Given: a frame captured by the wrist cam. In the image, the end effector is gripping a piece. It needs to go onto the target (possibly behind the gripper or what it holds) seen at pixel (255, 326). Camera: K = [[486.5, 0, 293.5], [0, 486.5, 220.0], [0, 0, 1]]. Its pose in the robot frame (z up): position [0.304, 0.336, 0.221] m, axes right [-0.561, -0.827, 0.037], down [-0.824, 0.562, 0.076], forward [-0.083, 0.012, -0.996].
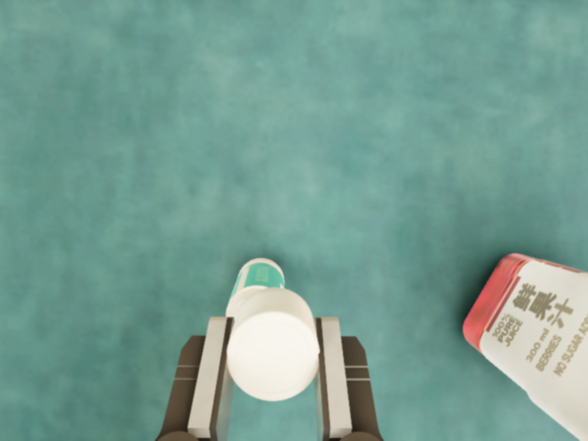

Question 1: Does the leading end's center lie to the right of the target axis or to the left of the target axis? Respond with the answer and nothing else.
Right

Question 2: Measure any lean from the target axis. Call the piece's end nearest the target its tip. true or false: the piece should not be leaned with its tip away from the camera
false

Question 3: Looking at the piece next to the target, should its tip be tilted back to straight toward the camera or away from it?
Its tip should be tilted back away from the camera.

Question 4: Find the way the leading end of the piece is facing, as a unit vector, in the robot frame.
[0.03, -0.03, -1.00]

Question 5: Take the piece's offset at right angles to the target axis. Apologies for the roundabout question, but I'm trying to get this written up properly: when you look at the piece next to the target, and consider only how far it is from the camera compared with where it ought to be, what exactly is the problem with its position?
It's too close to the camera

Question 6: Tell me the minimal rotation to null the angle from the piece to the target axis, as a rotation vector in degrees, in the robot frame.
[2, 2, 0]

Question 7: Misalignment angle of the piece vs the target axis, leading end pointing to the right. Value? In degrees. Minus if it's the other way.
0

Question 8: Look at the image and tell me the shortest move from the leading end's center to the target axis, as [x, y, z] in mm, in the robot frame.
[-1.9, 10.0, 0.0]

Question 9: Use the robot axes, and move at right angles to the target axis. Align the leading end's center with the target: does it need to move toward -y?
No

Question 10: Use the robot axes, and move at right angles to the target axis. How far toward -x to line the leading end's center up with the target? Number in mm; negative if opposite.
1.9
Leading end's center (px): [274, 325]
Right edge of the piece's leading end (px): [313, 328]
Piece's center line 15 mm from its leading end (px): [273, 342]
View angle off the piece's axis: 19 deg
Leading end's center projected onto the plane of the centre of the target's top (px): [274, 306]
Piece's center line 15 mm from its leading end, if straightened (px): [274, 340]
